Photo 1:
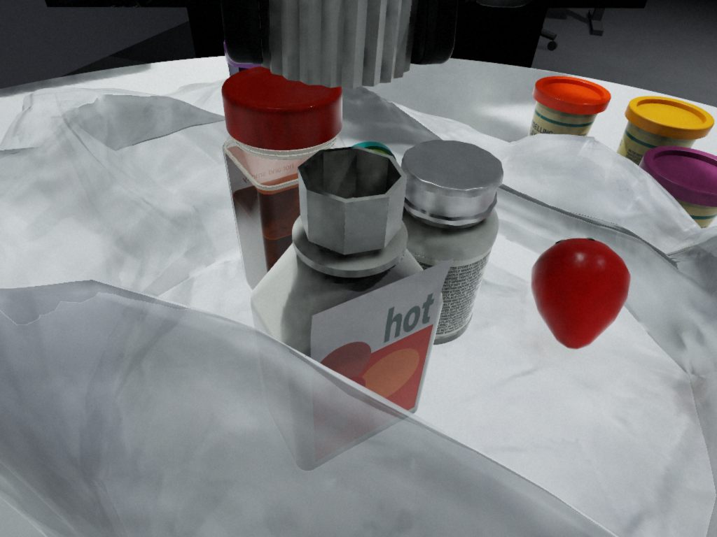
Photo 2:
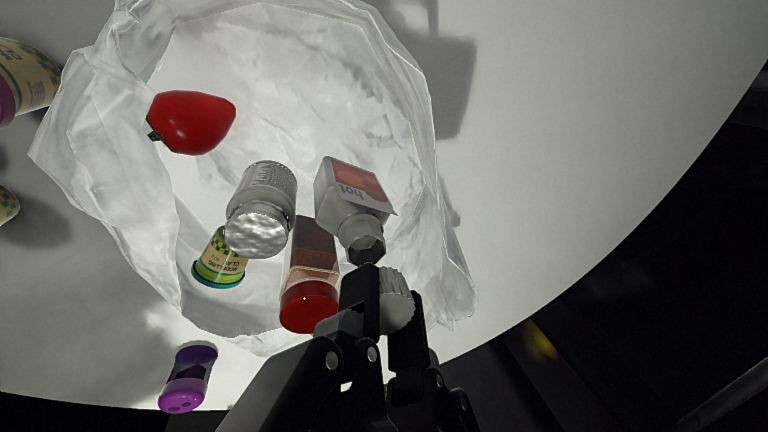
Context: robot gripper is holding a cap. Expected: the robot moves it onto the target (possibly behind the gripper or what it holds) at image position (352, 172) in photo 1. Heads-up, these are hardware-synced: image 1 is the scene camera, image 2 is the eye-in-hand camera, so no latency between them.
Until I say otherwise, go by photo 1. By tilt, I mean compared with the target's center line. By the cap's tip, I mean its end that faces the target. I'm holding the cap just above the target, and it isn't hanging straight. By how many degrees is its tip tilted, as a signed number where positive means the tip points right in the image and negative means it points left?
-2°
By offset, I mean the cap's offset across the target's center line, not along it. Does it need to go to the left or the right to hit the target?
right
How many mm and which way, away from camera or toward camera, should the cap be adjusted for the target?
2.2 mm toward the camera.
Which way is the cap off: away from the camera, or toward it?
away
